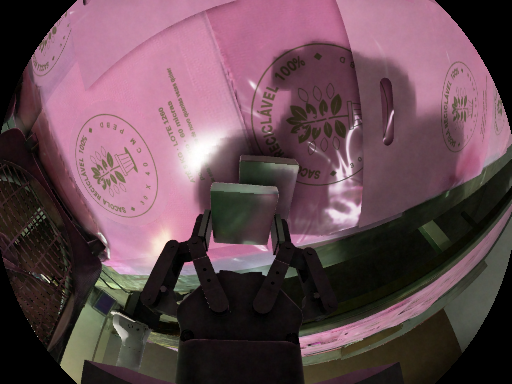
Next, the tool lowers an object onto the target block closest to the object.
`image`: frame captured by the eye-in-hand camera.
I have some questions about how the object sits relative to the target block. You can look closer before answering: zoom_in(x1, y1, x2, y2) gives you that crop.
zoom_in(150, 90, 350, 290)
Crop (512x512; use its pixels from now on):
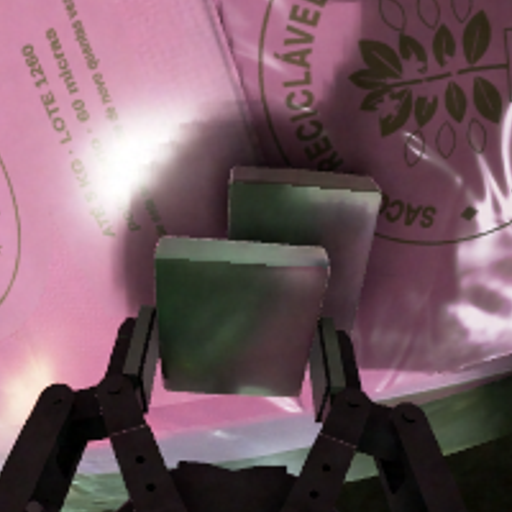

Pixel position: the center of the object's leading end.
(236, 314)

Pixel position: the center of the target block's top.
(296, 280)

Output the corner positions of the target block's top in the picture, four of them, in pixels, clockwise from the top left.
(229, 180), (384, 193), (346, 357), (222, 351)

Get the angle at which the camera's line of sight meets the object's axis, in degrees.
42.4

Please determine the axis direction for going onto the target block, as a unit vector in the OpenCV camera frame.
[-0.02, -0.52, 0.85]

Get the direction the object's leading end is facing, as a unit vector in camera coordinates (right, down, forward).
[-0.03, -0.58, 0.81]

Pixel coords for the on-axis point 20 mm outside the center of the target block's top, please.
(299, 311)

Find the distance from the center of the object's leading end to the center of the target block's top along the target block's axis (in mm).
6

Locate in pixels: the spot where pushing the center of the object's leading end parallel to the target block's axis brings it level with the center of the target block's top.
(237, 306)

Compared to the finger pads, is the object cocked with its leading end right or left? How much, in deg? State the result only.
0.1° left

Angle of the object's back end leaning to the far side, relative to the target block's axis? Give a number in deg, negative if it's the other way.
+4.3

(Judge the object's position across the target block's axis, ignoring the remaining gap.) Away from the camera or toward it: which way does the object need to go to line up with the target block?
toward

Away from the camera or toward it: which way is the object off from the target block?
away

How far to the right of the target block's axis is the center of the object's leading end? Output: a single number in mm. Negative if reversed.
-24

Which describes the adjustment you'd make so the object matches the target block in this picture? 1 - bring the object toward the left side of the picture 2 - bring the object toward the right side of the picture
2
